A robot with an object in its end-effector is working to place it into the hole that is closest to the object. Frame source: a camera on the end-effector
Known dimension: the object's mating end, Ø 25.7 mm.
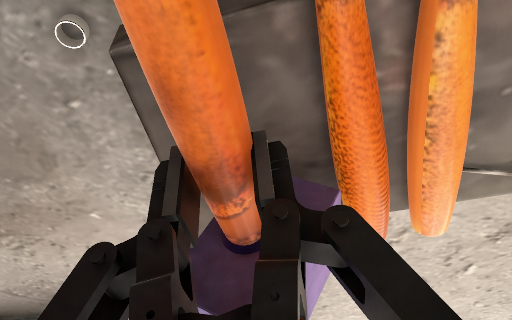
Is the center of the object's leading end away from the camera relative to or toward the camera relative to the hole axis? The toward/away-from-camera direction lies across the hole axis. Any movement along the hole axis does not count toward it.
Away
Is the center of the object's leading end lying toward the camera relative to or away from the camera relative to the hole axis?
Away
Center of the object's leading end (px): [245, 226]
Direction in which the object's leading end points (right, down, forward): [0.15, 0.60, 0.78]
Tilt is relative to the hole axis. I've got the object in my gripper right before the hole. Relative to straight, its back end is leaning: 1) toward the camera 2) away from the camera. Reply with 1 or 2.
1
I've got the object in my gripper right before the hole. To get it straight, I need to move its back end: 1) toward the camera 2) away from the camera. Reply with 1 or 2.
2
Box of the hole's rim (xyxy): [220, 210, 273, 254]
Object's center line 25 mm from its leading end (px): [236, 201]
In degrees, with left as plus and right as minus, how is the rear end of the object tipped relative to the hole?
+2°
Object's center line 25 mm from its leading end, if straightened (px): [236, 194]
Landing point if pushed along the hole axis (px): [246, 228]
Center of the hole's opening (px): [246, 231]
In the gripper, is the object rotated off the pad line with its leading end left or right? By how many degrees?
1 degree left
